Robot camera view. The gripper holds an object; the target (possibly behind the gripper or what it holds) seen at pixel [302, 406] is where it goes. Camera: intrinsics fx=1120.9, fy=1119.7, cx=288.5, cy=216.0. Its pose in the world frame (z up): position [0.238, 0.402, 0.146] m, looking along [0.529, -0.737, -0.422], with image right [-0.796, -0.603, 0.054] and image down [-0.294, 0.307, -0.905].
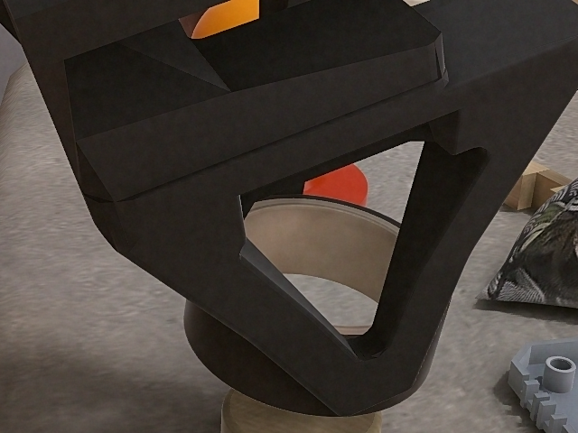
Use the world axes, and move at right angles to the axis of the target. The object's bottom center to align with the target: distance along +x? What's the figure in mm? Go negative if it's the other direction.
-0.1
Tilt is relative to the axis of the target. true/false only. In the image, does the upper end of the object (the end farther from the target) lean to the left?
false
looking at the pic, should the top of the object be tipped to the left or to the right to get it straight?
left
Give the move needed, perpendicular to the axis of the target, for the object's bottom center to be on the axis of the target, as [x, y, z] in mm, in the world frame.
[-0.1, 0.3, 0.0]
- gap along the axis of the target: 17.0 mm
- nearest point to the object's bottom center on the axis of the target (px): (307, 333)
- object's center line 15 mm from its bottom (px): (322, 269)
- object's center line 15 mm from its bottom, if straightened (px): (313, 264)
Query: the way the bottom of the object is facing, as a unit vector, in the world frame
[0.16, -0.01, -0.99]
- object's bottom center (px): (308, 332)
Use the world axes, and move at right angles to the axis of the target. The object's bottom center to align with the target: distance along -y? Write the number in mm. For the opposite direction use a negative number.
-0.3
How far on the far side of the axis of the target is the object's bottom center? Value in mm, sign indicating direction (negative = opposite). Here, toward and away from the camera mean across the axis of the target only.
0.3
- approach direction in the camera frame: [-0.05, 0.91, 0.42]
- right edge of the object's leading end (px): (431, 353)
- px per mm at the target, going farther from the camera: 2.9
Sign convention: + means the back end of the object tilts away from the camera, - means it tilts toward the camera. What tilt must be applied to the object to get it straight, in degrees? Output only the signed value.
+6
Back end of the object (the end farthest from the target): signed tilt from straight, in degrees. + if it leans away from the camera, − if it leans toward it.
-6°
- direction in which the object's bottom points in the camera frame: [-0.17, 0.84, 0.51]
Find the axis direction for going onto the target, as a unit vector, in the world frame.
[0.00, 0.00, -1.00]
